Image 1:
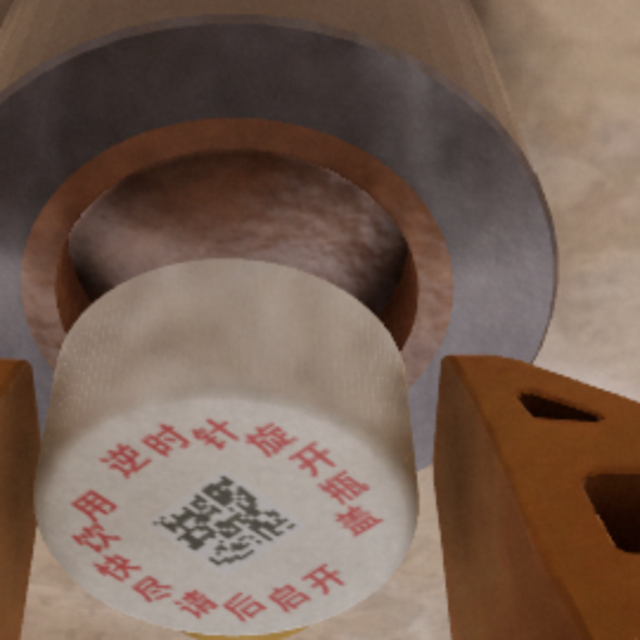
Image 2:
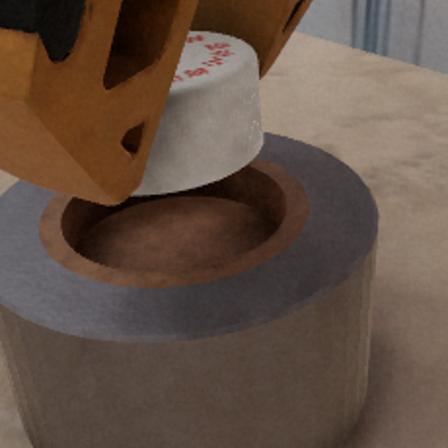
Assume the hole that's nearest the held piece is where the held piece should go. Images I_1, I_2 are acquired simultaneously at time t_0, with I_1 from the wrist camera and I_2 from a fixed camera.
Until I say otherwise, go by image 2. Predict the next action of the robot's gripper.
It's lined up and straight, so push it straight in.
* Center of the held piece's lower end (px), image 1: (230, 391)
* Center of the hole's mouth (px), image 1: (236, 299)
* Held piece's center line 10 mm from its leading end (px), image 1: (226, 492)
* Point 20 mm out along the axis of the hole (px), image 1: (231, 479)
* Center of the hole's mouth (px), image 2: (173, 207)
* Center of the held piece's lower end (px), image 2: (158, 146)
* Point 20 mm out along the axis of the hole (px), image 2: (159, 80)
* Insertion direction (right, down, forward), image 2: [0.09, 0.84, 0.53]
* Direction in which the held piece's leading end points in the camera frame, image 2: [0.11, 0.85, 0.51]
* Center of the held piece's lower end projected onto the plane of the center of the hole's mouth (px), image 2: (165, 204)
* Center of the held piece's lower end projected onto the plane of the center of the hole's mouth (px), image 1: (233, 312)
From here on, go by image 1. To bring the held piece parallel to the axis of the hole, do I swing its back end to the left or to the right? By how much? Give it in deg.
0°
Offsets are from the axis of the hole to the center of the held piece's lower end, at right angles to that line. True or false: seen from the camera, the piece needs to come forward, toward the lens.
True
